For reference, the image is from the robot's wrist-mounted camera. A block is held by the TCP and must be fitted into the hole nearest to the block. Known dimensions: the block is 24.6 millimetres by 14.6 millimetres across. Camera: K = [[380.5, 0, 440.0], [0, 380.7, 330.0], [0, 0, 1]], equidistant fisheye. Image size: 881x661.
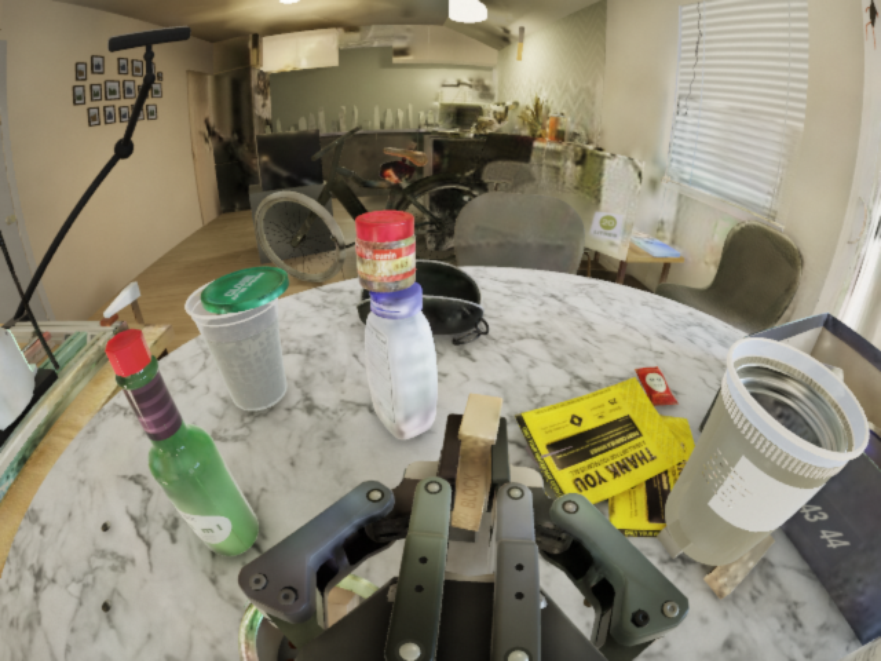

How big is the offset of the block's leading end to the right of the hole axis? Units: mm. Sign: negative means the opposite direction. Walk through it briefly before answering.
Bottom at (469, 510), hole at (462, 519)
Gap along the axis ≈ 17.4 mm
Pushed straight in, it lands at (466, 525)
Its miss has a component of 5.4 px to the right
Scale that way ≈ 1.73 px/mm
Offset = 5.4 / 1.73 = 3.1 mm
Answer: 3.1
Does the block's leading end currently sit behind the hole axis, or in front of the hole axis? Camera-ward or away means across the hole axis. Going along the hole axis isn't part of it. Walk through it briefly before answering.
Bottom at (469, 510), hole at (462, 519)
Gap along the axis ≈ 17.4 mm
Pushed straight in, it lands at (466, 525)
Its miss has a component of 6.1 px toward the viewer
Scale that way ≈ 1.44 px/mm
Offset = 6.1 / 1.44 = 4.2 mm
Answer: in front
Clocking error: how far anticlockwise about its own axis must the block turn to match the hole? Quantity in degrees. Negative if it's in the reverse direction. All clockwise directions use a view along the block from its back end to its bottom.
7
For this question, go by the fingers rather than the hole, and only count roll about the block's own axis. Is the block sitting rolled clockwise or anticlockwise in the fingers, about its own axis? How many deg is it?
8 degrees clockwise
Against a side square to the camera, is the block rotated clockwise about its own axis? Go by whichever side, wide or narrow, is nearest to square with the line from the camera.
yes
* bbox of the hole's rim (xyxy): [441, 496, 481, 542]
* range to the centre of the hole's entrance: 23.1 cm
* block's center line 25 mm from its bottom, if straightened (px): (472, 484)
